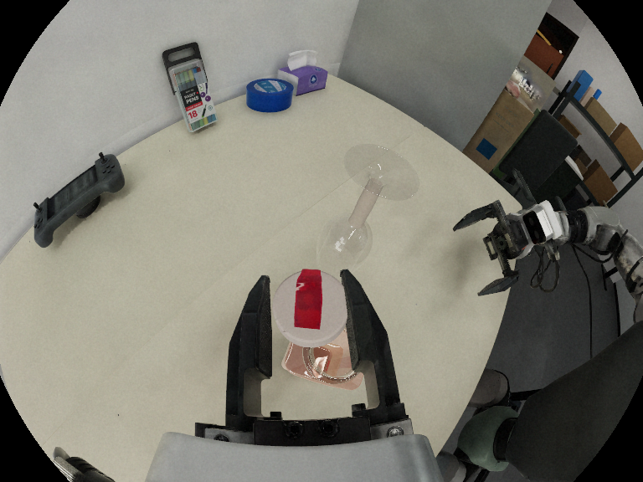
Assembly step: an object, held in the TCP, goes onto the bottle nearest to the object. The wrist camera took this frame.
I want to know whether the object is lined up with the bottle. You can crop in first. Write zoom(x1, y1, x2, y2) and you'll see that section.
zoom(160, 200, 380, 420)
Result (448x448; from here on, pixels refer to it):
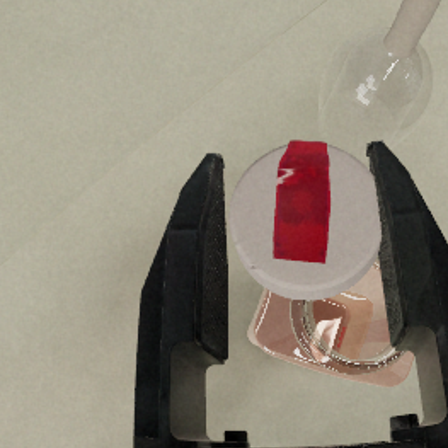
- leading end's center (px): (308, 226)
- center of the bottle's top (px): (368, 306)
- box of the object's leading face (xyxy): [233, 157, 383, 300]
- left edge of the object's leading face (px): (233, 224)
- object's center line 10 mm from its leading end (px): (307, 216)
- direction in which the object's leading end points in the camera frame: [-0.01, 0.51, 0.86]
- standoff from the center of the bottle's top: 10 mm
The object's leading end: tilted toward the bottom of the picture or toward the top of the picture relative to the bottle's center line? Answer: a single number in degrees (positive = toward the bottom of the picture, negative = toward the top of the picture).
0
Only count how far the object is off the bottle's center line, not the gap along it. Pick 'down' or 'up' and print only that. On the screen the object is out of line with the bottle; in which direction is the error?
up
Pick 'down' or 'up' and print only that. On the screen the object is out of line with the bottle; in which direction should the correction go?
down
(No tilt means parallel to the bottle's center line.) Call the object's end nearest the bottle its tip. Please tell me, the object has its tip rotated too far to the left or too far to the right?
Too far to the right.
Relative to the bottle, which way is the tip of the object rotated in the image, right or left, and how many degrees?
Right, 10 degrees
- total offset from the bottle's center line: 28 mm
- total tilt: 10°
